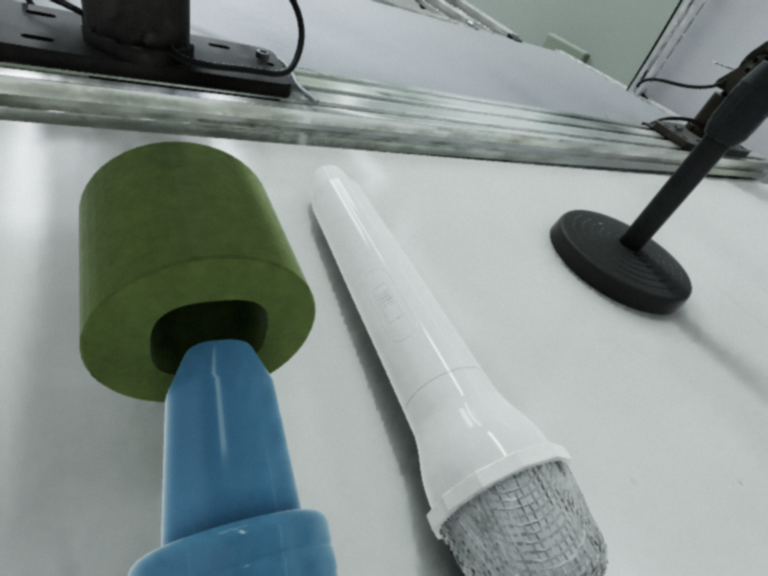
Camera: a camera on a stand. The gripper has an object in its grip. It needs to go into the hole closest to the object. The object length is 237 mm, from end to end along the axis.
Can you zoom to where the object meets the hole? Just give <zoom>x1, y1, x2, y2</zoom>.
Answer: <zoom>0, 130, 400, 530</zoom>
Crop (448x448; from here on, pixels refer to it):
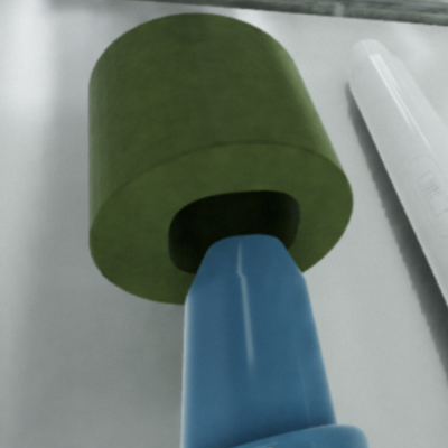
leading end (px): (243, 255)
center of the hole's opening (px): (237, 234)
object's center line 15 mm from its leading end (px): (250, 330)
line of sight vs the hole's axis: 52°
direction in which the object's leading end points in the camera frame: [-0.28, -0.81, 0.52]
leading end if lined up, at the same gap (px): (240, 247)
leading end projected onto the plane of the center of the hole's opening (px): (240, 242)
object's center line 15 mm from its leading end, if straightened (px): (260, 322)
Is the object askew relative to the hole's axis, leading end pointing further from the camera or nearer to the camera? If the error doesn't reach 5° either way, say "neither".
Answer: nearer
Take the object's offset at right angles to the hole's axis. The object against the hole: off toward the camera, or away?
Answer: away
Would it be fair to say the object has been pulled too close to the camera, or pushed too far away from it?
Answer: pushed
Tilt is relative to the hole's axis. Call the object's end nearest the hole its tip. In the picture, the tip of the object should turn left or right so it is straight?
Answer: left
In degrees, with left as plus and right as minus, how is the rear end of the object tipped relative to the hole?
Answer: +7°
